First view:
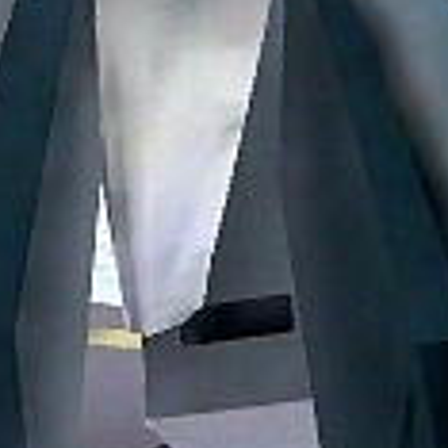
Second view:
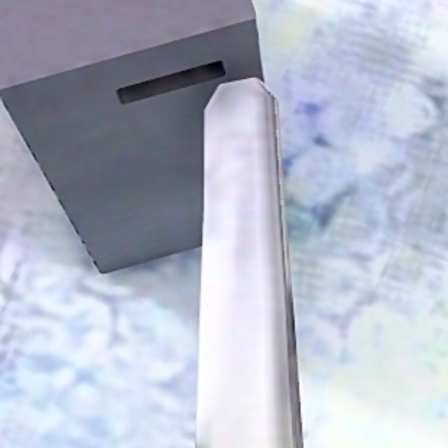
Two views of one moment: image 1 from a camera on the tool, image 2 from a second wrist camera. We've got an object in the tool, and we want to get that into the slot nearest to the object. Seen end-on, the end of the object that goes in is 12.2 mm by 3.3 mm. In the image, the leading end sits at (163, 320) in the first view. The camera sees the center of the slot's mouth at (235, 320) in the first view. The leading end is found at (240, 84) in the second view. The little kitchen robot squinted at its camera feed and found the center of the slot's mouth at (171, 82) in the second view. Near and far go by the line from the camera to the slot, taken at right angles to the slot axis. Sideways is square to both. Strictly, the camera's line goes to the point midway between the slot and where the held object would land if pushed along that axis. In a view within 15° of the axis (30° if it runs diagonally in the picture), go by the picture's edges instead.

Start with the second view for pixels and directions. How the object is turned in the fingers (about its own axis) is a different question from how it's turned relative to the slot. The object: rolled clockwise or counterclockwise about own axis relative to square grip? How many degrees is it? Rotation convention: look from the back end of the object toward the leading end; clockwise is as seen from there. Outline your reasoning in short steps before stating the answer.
Across its leading end, its midline runs from (213, 89) to (268, 78)
Square in the fingers, that would run from (211, 84) to (270, 83)
So it's rolled about 23° counterclockwise
Final answer: 23° counterclockwise
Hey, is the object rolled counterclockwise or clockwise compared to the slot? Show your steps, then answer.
Across its leading end, its midline runs from (213, 89) to (268, 78)
Matched to the slot, that would run from (211, 85) to (270, 82)
So it's rolled about 20° counterclockwise
Final answer: counterclockwise
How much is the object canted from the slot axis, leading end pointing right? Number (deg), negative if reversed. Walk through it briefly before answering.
Leading end at (240, 84)
30 mm back along its center line: (245, 313)
If it were straight, that would be at (307, 305)
The difference has a component of 62.4 px left
At about 8.38 px/mm, that's 62.4 / 8.38 = 7.4 mm
Its back end leans asin(7.4 / 30) = 14° that way, so its leading end points right
Final answer: +14
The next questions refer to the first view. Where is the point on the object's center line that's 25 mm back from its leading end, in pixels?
(167, 236)
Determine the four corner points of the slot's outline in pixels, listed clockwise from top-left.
(178, 308), (290, 292), (294, 331), (180, 347)
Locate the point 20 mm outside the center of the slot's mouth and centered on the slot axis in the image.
(201, 257)
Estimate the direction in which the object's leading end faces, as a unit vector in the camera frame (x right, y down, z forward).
[-0.02, 0.62, 0.78]
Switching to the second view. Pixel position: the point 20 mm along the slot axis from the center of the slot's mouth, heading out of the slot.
(212, 227)
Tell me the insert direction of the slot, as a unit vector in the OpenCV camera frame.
[-0.27, -0.91, 0.30]
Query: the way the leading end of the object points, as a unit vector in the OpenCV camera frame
[-0.02, -0.95, 0.32]
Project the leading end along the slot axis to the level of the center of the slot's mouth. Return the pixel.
(235, 65)
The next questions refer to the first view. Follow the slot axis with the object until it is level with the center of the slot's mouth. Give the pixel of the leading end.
(168, 327)
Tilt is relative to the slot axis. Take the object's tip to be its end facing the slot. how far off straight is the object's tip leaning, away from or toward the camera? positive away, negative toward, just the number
+7°
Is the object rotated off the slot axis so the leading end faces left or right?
left
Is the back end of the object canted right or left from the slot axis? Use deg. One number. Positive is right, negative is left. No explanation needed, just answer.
+12
